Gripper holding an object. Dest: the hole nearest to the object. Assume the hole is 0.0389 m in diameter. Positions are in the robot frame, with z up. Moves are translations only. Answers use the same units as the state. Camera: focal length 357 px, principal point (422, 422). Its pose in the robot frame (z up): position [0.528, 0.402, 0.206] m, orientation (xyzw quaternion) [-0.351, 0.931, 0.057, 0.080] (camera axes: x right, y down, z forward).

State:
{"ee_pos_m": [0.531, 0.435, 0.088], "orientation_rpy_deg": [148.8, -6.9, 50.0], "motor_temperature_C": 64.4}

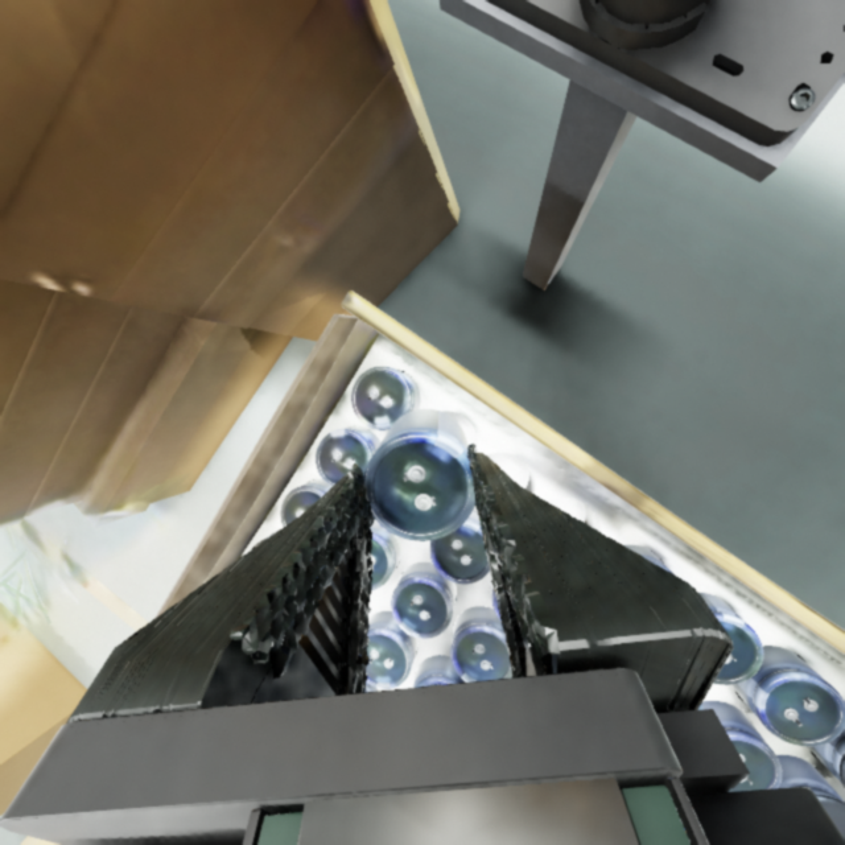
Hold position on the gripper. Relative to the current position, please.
[0.000, 0.000, 0.000]
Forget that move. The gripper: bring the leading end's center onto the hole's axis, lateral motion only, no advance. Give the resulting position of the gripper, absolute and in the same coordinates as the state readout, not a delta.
[0.528, 0.437, 0.088]
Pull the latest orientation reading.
[148.8, -6.9, 50.0]
